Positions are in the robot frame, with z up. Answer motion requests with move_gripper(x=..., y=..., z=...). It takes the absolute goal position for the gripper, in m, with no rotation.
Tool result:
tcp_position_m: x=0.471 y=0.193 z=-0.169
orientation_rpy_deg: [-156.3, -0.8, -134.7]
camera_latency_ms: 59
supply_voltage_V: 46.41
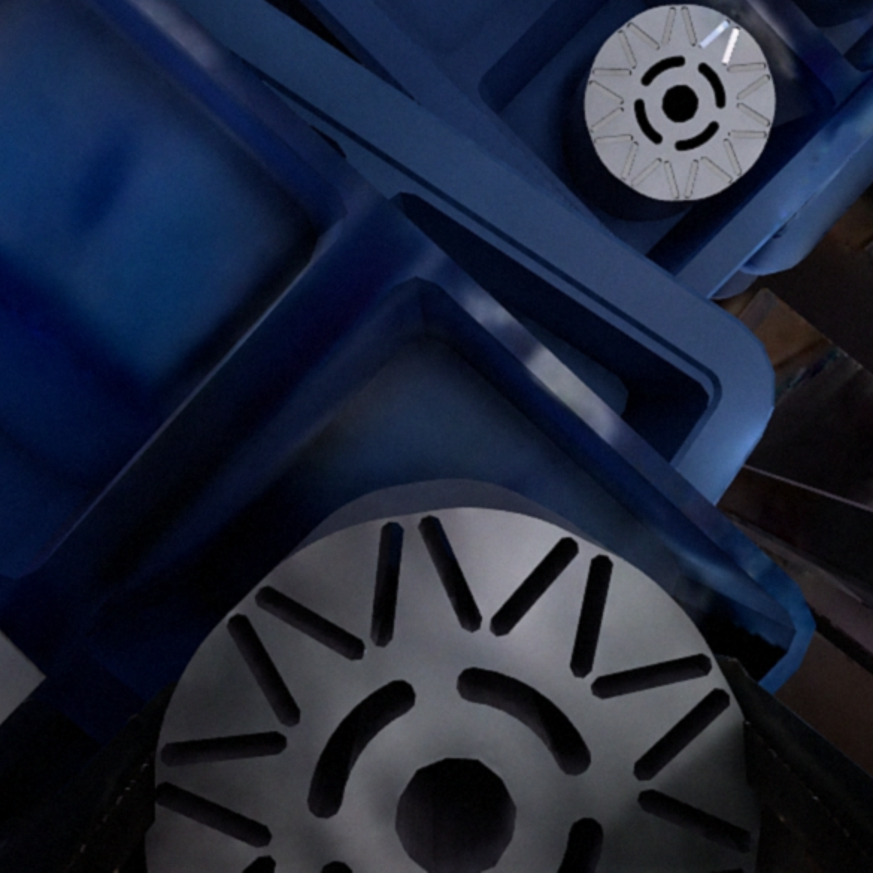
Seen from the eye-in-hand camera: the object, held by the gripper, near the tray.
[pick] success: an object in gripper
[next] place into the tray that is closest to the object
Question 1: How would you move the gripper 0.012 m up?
move_gripper(x=0.471, y=0.193, z=-0.157)
